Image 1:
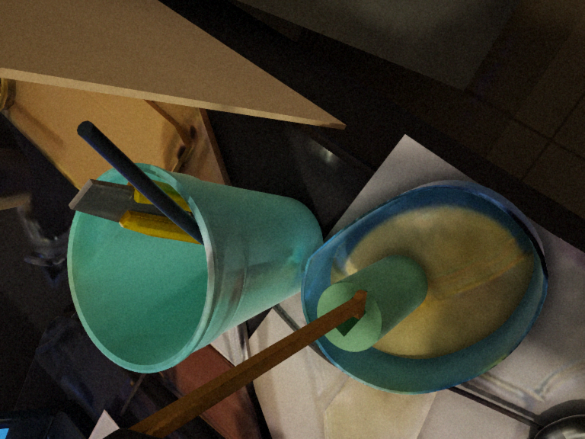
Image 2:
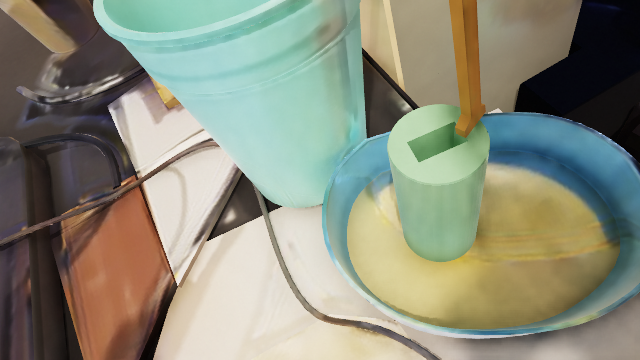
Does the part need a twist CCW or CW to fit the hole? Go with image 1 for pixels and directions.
It needs a 29.0° twist CW.
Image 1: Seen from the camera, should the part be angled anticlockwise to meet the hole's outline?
No
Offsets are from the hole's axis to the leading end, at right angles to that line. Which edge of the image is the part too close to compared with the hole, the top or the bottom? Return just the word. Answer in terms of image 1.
top
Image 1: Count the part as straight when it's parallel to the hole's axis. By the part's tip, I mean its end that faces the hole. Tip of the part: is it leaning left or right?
Right.
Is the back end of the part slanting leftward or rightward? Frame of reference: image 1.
It slants leftward.
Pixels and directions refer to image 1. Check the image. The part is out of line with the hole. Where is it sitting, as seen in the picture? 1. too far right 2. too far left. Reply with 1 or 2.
1
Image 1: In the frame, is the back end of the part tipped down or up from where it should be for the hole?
down
